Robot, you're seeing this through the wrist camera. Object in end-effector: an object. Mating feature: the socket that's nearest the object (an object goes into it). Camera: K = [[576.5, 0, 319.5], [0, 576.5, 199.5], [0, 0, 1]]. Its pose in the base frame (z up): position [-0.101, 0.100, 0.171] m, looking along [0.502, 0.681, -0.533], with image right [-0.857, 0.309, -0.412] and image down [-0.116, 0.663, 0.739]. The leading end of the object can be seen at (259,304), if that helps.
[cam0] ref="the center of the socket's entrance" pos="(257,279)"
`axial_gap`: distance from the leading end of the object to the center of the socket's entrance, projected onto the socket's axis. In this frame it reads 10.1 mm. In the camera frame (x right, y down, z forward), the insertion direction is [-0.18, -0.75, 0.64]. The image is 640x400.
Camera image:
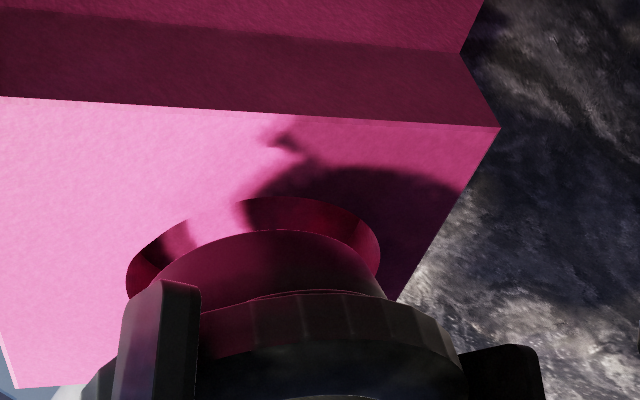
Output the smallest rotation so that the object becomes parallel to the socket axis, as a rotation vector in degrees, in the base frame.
[-2, 2, -2]

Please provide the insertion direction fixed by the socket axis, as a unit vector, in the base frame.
[0.56, -0.12, -0.82]

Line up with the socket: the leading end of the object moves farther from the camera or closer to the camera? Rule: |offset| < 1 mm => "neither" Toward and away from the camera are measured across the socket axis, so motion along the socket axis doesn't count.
Farther

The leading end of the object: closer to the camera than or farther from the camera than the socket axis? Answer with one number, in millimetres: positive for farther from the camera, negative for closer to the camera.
-3.1

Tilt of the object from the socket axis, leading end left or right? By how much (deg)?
Left, 1.0°

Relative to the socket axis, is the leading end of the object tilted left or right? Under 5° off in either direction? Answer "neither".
neither

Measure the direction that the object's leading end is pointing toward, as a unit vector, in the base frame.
[0.59, -0.08, -0.80]

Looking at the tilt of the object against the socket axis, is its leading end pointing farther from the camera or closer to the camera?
Farther
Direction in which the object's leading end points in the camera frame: [-0.20, -0.71, 0.67]
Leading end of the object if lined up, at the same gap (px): (261,309)
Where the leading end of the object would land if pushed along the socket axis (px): (255,274)
